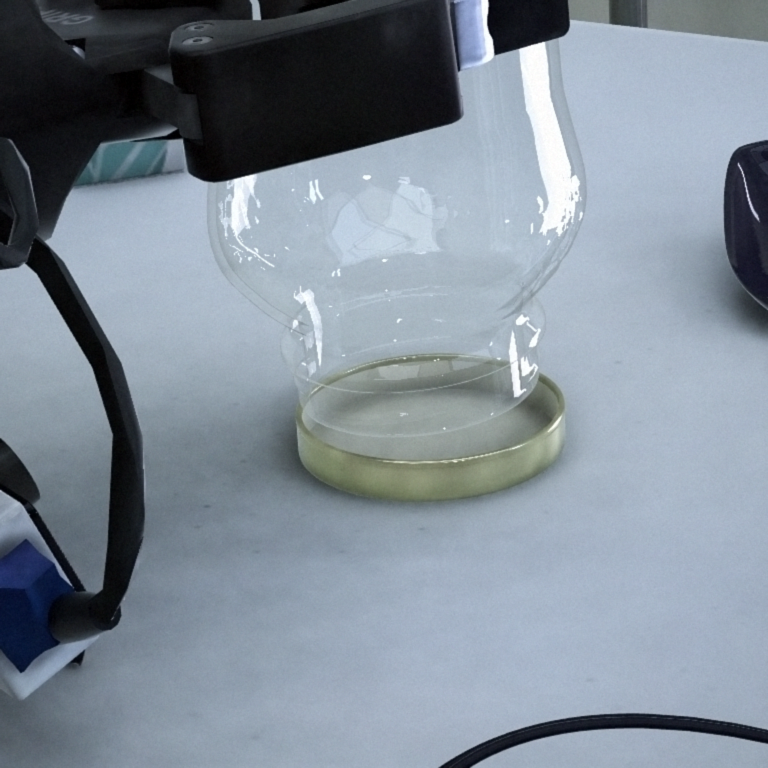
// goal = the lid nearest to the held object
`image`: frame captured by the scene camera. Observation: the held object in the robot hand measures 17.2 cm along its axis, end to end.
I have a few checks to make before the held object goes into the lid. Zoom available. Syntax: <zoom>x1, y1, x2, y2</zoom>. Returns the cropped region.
<zoom>220, 30, 690, 500</zoom>
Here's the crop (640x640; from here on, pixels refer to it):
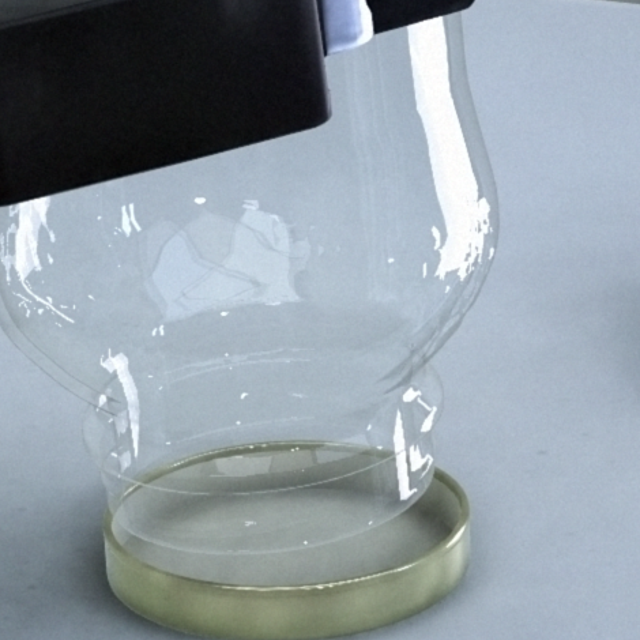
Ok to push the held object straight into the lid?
No. Tilt the held object's tail end 4° right, pivoting on its bottom. Move the held object 2.4 mm right and 2.0 mm to the far side. Then slide it straight in.
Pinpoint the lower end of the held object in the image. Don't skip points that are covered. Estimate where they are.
(271, 486)
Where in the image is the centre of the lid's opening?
(285, 511)
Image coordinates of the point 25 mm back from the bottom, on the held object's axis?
(255, 356)
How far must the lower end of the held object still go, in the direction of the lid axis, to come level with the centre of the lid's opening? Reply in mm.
5.9 mm
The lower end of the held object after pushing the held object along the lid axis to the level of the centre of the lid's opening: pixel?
(273, 516)
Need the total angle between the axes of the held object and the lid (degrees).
4
